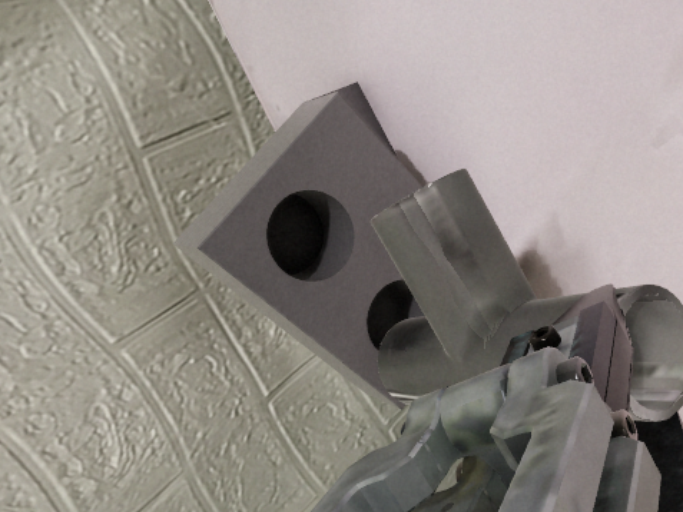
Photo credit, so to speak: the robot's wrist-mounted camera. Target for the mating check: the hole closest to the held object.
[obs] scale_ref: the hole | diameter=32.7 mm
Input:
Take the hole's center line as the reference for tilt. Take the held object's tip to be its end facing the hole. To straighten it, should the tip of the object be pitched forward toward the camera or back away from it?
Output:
The tip should be pitched forward toward the camera.
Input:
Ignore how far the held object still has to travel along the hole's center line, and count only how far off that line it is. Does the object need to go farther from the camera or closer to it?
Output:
Farther from the camera, by 9.5 mm.
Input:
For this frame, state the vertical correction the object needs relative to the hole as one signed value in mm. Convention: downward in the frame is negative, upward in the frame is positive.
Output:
+13.7 mm
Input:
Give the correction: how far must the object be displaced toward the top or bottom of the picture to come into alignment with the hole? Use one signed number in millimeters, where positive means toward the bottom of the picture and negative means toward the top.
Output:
-13.7 mm
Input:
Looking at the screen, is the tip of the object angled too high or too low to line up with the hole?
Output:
Too low
